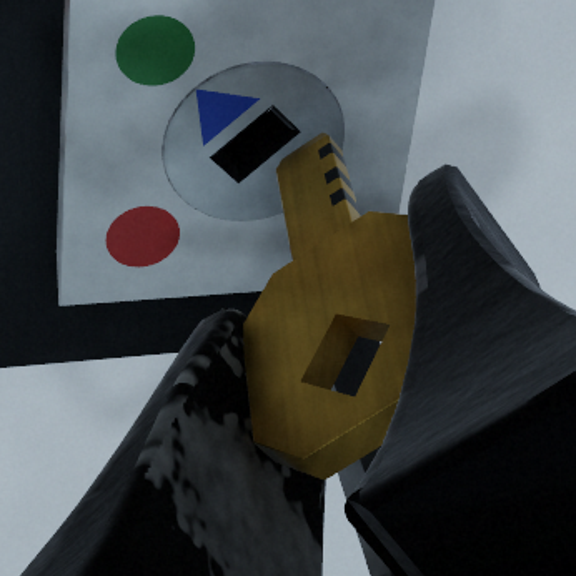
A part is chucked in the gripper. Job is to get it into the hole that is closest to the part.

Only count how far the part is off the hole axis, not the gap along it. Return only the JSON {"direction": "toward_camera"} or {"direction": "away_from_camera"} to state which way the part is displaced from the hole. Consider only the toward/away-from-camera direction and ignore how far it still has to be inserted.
{"direction": "toward_camera"}
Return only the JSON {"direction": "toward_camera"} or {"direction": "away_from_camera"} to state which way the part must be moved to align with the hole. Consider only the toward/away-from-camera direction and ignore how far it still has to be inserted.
{"direction": "away_from_camera"}
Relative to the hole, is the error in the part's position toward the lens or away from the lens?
Toward the lens
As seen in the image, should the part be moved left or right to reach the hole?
Left
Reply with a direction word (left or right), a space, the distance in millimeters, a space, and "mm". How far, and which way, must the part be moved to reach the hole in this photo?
left 7 mm
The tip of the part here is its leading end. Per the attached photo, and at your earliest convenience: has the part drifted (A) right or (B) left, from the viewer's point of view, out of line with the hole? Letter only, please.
A
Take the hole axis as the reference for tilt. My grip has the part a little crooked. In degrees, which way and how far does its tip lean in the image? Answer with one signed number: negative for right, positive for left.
-6°
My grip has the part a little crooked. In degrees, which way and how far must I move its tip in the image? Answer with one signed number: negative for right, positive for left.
6°
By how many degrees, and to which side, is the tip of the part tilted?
6° to the right
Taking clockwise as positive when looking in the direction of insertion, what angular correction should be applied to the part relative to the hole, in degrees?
-3°
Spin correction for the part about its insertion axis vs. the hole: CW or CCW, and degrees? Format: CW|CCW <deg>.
CCW 3
